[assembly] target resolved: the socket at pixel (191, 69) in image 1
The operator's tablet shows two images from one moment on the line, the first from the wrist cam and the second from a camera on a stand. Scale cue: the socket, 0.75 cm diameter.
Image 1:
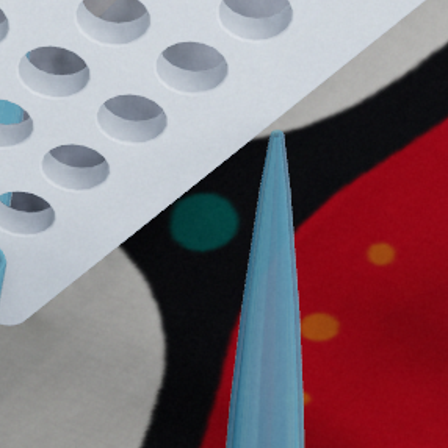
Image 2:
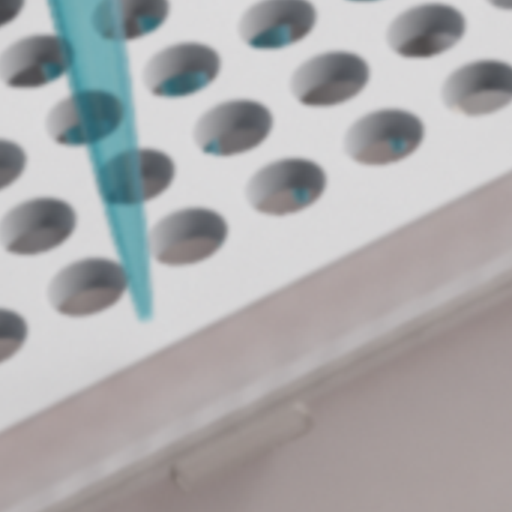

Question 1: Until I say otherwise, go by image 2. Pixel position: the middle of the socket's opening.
(86, 286)
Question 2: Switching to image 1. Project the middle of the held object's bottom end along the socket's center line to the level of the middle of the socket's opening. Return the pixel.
(278, 112)
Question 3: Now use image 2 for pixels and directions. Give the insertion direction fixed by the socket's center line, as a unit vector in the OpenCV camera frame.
[0.19, 0.77, 0.61]
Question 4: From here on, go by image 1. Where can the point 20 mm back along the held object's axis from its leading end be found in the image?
(271, 266)
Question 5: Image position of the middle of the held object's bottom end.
(277, 135)
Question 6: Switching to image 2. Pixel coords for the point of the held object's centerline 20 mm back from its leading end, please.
(111, 140)
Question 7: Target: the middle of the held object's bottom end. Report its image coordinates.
(146, 317)
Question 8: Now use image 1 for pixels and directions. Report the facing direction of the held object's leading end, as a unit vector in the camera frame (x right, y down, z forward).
[0.02, -0.55, 0.83]
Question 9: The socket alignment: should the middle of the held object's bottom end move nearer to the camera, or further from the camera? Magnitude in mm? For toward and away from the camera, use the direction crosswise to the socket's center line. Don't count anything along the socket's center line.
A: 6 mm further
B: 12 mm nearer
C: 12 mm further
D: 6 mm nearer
D
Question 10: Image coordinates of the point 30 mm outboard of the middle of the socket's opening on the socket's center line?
(168, 290)
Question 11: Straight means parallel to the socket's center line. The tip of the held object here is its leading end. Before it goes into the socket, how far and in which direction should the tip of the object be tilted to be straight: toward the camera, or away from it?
6° toward the camera
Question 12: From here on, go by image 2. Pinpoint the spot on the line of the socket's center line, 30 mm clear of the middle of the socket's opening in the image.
(18, 41)
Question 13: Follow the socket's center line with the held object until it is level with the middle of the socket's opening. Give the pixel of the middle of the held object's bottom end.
(153, 345)
